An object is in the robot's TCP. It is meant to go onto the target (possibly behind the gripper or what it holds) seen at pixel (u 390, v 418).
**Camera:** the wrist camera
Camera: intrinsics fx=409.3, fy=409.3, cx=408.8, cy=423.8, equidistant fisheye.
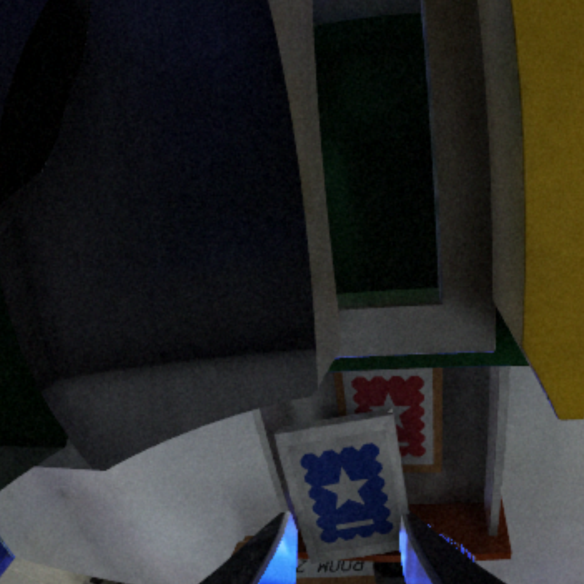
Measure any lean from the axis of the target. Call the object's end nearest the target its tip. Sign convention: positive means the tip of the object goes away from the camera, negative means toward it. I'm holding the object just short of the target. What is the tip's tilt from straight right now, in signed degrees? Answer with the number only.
15
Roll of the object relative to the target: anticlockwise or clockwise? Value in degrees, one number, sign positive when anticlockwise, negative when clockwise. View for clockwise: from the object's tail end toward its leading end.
+6
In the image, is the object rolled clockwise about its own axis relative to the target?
no
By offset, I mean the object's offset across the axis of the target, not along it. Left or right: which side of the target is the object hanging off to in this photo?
left
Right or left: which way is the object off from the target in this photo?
It's off to the left.
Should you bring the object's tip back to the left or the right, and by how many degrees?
The right, 7°
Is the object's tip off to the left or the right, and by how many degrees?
The left, 7°
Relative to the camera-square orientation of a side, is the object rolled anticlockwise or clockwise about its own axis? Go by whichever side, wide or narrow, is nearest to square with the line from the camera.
anticlockwise
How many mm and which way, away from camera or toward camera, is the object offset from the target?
14 mm away from the camera.
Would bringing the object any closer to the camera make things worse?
No
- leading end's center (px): (348, 486)
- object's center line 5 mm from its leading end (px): (348, 494)
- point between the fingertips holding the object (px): (357, 521)
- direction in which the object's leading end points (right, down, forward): [-0.13, -0.30, 0.95]
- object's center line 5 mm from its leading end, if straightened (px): (345, 498)
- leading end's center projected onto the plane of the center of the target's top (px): (358, 451)
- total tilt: 17 degrees
